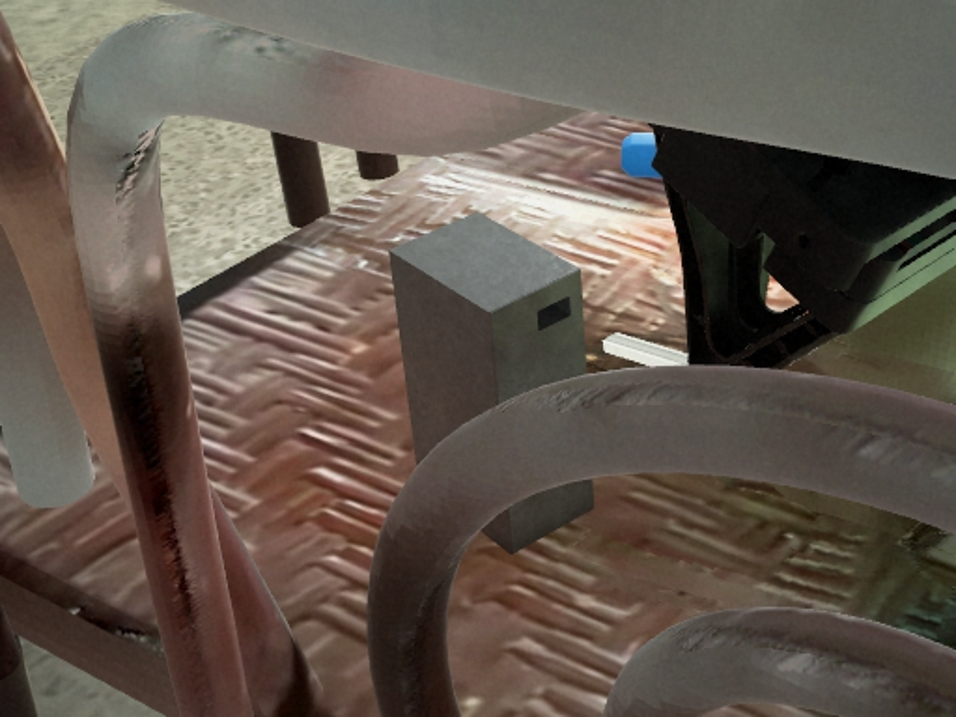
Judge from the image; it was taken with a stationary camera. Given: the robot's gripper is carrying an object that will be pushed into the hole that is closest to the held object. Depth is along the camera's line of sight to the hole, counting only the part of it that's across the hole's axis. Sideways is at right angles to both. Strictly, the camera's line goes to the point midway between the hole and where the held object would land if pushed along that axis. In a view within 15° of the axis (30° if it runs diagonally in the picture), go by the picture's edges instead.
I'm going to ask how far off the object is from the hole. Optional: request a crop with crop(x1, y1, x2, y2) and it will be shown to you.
crop(500, 190, 750, 440)
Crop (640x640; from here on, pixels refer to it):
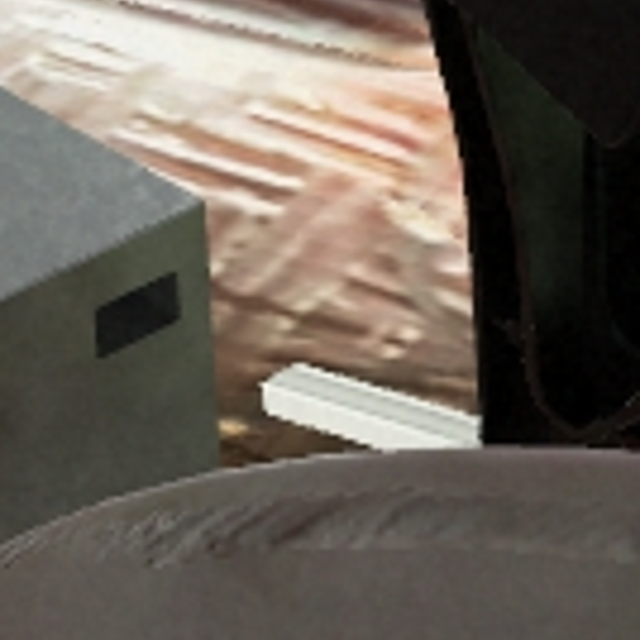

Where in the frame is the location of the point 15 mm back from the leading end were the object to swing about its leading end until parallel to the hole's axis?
[380, 447]

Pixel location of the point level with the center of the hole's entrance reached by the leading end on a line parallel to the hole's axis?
[164, 319]

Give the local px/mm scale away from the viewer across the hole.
6.7

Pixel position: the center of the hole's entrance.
[137, 314]

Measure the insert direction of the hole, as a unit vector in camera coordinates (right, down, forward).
[-0.60, -0.40, 0.69]

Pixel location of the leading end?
[278, 387]

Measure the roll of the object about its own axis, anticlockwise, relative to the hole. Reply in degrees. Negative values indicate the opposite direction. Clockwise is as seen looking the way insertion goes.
+1

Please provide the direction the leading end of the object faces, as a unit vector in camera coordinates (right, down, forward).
[-0.66, -0.23, 0.72]

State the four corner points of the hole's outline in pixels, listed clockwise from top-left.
[93, 309], [177, 268], [180, 320], [97, 361]

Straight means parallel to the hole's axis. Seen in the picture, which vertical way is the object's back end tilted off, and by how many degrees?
Up, 10°

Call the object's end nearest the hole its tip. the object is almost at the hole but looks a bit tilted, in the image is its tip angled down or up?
its tip is angled down.

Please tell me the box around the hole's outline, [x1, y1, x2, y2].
[93, 268, 180, 361]

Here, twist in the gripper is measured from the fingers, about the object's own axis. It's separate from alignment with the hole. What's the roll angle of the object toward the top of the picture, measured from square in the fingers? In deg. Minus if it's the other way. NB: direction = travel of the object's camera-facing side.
-1

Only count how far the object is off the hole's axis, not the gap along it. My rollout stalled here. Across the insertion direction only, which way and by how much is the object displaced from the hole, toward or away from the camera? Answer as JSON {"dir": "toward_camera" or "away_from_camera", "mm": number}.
{"dir": "away_from_camera", "mm": 3.9}

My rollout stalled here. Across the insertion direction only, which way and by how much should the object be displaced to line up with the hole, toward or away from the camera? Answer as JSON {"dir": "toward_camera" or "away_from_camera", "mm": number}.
{"dir": "toward_camera", "mm": 3.9}

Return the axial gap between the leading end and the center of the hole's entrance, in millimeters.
17.7
